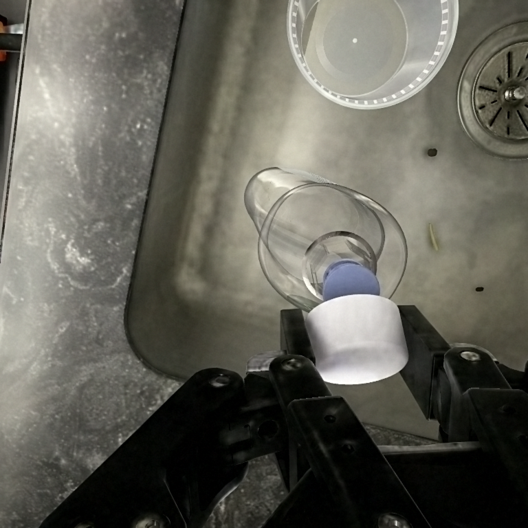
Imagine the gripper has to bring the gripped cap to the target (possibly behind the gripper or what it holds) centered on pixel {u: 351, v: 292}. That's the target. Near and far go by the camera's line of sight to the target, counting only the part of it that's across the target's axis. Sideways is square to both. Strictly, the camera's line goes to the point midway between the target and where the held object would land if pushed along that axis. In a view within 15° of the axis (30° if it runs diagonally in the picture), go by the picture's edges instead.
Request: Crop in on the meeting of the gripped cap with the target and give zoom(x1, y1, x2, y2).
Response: zoom(270, 230, 430, 390)
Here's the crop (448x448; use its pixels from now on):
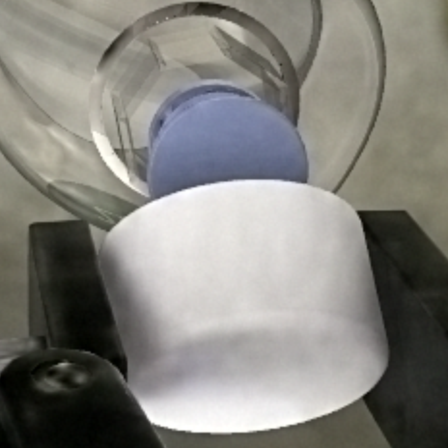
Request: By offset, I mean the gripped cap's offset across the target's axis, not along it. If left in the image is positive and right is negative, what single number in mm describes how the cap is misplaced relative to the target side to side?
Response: +4 mm
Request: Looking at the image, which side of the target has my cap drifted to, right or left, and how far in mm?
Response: Left, 4 mm
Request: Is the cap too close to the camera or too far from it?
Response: Too far
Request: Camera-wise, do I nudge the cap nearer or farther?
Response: nearer
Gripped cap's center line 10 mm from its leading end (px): (240, 323)
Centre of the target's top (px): (228, 174)
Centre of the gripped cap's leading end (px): (228, 248)
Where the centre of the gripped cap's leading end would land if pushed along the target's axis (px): (215, 218)
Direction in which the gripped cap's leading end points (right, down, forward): [-0.05, -0.81, 0.58]
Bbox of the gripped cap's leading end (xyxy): [96, 178, 360, 307]
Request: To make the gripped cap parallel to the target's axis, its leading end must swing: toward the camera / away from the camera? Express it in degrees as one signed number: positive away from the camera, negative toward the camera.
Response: 38
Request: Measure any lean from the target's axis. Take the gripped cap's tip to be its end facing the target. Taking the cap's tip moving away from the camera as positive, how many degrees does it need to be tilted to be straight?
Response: 38°
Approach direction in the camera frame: [0.02, -0.25, 0.97]
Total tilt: 40°
